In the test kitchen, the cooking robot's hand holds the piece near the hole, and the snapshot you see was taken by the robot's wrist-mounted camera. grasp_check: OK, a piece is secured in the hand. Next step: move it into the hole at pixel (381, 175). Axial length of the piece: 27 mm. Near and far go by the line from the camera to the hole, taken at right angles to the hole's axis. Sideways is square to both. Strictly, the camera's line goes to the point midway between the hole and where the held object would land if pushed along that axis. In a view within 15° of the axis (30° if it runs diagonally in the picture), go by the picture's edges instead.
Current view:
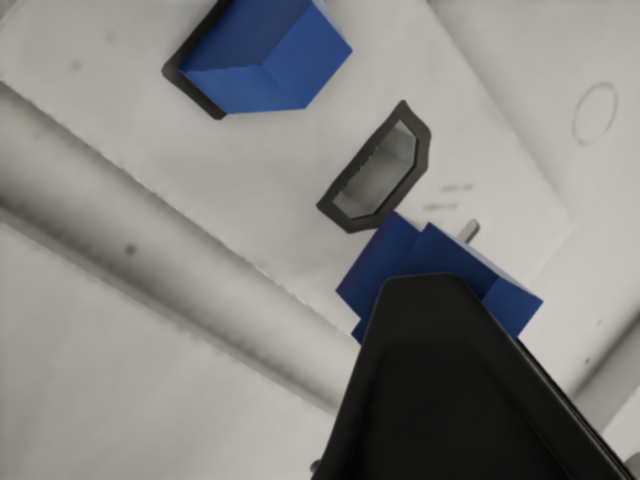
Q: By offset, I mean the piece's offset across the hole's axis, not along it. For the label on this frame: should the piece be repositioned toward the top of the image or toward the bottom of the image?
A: Top
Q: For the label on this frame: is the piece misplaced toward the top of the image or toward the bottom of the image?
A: Bottom
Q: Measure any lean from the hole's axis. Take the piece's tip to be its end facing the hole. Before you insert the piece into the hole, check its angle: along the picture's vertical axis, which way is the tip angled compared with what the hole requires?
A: Up
